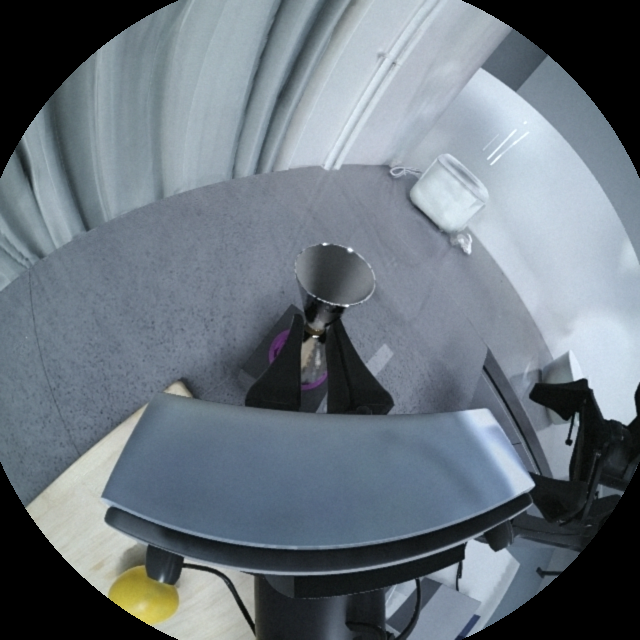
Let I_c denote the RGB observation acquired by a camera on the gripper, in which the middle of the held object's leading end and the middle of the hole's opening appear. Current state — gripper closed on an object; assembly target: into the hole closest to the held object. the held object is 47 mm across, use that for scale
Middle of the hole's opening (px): (300, 358)
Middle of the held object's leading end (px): (302, 359)
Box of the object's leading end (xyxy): [276, 335, 328, 384]
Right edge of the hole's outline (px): (326, 361)
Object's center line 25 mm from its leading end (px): (307, 347)
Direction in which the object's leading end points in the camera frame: [-0.20, 0.52, 0.83]
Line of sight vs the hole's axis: 25.8°
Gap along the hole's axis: 13.0 mm
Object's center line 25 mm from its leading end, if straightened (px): (312, 349)
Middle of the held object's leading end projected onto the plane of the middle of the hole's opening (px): (298, 363)
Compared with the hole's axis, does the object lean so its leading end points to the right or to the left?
Right
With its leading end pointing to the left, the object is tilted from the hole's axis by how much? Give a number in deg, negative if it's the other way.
-10.6
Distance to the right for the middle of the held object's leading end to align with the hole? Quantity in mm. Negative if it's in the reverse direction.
+2.2
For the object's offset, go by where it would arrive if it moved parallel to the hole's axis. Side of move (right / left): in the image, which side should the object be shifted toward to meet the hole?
Right
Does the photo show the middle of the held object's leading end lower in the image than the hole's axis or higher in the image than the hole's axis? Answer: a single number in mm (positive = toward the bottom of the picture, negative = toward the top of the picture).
+5.4
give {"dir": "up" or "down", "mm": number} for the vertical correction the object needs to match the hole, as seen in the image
{"dir": "up", "mm": 5.4}
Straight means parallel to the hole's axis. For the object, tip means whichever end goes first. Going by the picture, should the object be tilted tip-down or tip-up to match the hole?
tip-up
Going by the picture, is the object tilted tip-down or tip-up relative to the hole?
tip-down
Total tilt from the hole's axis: 11.2°
